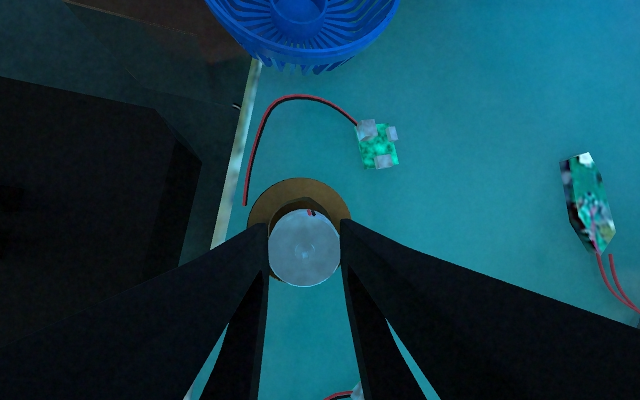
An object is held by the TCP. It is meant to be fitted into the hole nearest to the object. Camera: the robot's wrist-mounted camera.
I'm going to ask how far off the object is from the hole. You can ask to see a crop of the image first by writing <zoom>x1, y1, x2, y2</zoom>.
<zoom>230, 160, 410, 340</zoom>
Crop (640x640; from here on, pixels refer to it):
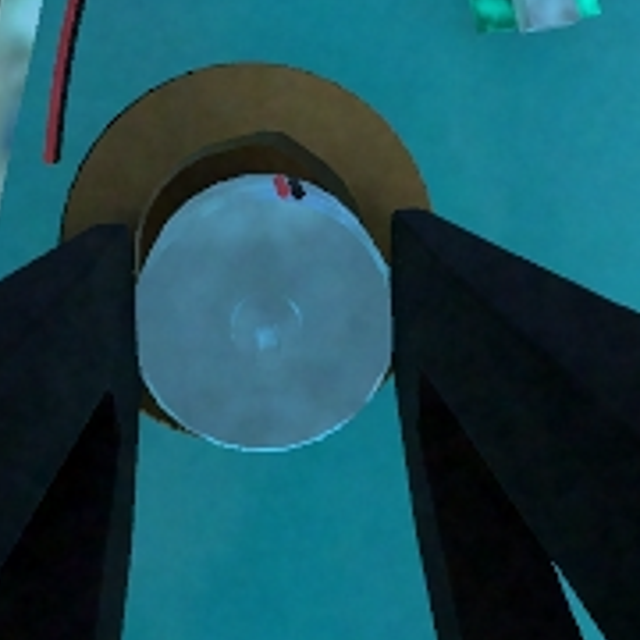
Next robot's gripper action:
Tilt the object's rear end 3.9° right and 12.2° up in the image, pivoting on its leading end. Move the object 0.7 mm left and 4.4 mm up in the image. Then slide it straight in.
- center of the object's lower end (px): (263, 291)
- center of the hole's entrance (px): (254, 248)
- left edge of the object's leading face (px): (143, 290)
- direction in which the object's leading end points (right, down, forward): [-0.08, -0.09, 0.99]
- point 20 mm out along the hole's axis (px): (273, 246)
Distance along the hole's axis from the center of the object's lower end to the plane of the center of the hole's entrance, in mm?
Can't tell exactly from nearly end-on: roughly 0 to 6 mm. A look from the side would settle it.
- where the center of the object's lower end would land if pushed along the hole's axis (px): (260, 290)
